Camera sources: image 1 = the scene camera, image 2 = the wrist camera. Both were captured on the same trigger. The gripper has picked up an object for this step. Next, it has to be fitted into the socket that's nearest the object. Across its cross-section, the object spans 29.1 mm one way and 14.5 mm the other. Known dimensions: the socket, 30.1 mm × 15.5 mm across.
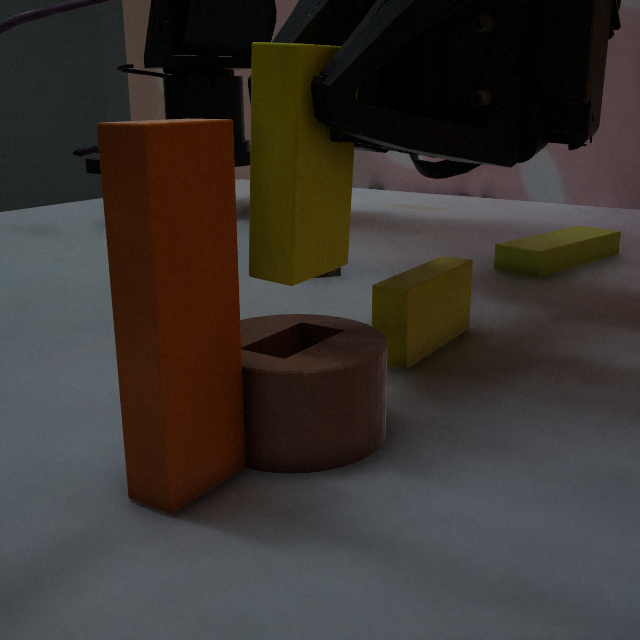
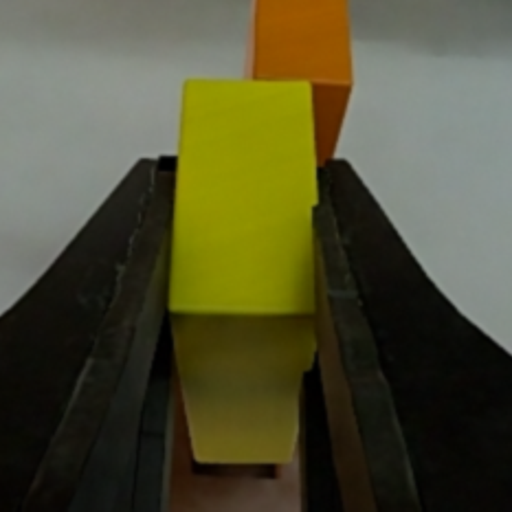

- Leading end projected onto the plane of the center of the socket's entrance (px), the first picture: [300, 337]
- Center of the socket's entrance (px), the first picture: [293, 339]
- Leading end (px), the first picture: [300, 270]
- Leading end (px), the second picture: [243, 379]
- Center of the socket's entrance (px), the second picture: [239, 399]
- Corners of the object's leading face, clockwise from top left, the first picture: [247, 277], [306, 256], [348, 264], [292, 287]
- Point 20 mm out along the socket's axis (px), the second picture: [247, 364]

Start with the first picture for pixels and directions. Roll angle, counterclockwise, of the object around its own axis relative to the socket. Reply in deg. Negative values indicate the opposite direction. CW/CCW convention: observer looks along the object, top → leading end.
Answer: 2

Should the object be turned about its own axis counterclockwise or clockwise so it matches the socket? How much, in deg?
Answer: Clockwise, 2 degrees
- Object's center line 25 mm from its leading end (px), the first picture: [303, 180]

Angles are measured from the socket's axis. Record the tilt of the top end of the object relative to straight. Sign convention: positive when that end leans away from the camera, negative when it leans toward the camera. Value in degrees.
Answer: -3°

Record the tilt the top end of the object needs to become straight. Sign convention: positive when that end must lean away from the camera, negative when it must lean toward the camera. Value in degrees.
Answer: 3°
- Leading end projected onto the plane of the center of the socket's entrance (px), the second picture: [235, 412]

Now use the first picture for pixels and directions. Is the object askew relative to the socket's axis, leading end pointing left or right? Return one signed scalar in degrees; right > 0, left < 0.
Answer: -3

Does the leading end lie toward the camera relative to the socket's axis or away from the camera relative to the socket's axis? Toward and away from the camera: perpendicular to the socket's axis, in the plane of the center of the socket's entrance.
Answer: Away

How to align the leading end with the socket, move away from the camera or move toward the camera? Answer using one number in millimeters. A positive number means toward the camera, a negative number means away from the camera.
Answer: 2
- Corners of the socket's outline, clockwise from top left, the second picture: [201, 323], [283, 328], [281, 479], [191, 474]

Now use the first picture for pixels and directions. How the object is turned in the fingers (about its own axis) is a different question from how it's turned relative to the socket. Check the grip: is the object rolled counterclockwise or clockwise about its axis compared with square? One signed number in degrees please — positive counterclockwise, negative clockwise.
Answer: 1
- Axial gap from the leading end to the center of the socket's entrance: 19 mm
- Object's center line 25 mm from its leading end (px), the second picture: [244, 319]

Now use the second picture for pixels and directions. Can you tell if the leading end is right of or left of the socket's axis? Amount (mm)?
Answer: 0 mm
